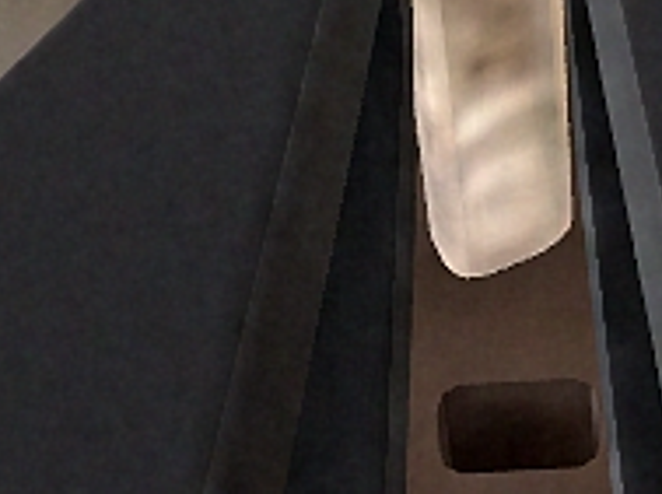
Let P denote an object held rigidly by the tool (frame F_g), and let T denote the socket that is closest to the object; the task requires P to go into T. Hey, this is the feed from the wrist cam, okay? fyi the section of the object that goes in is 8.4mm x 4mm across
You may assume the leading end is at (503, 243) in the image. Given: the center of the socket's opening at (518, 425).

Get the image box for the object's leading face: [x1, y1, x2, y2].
[441, 200, 565, 287]
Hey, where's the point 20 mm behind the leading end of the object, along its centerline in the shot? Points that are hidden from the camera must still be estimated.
(488, 68)
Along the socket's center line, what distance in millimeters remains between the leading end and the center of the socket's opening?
13.1 mm
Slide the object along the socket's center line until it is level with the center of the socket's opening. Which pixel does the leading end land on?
(512, 341)
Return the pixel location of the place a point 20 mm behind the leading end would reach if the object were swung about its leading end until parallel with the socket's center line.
(488, 68)
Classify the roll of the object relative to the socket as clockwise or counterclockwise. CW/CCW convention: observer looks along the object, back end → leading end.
Counterclockwise
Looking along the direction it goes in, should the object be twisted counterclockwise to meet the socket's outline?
No.
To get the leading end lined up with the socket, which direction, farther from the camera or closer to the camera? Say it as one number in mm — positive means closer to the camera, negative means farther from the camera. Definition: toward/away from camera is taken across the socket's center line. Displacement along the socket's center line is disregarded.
5.5
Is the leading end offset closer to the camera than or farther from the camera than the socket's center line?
Farther
